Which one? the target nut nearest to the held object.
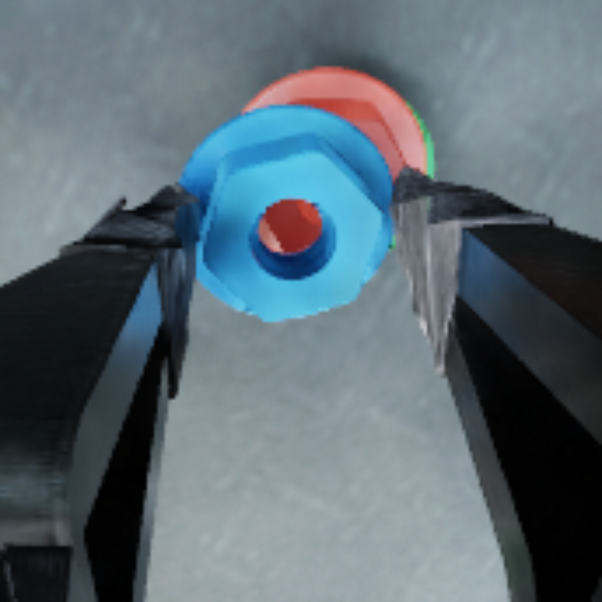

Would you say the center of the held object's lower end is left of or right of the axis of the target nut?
Left

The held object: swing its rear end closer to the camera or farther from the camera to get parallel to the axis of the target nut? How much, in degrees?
Farther, 4°

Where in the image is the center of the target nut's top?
(335, 192)

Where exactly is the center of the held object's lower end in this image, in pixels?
(285, 212)

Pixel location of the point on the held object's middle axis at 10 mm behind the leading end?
(291, 233)

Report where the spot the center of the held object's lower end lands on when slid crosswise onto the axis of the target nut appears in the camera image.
(337, 199)

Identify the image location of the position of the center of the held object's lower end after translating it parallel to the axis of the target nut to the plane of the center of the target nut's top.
(283, 204)
